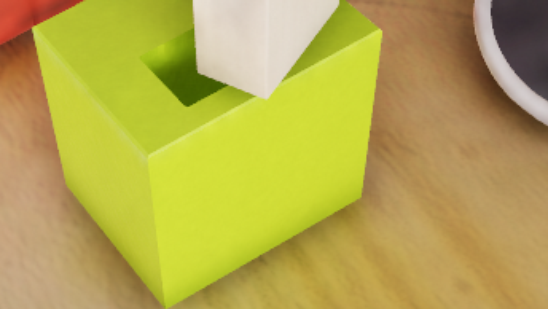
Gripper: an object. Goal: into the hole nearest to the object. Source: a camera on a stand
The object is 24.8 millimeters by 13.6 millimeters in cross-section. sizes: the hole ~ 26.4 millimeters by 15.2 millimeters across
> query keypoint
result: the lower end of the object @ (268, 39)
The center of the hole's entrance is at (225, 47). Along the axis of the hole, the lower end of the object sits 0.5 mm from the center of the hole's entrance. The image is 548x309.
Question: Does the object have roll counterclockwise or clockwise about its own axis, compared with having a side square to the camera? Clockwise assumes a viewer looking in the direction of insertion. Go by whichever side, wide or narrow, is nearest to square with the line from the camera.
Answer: Clockwise

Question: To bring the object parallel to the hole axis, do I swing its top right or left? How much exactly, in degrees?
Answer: 0 deg

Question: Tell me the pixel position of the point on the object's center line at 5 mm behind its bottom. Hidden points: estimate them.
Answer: (268, 17)

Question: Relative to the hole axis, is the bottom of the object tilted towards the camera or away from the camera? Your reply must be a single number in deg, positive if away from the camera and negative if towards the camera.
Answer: +1

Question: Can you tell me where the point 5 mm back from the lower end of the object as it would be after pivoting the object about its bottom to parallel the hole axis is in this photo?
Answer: (268, 17)

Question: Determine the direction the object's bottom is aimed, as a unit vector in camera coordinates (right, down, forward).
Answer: [0.16, 0.54, 0.83]

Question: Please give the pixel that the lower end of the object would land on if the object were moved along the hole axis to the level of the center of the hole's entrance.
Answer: (268, 41)

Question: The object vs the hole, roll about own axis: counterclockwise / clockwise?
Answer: Counterclockwise

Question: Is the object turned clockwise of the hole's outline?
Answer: No.
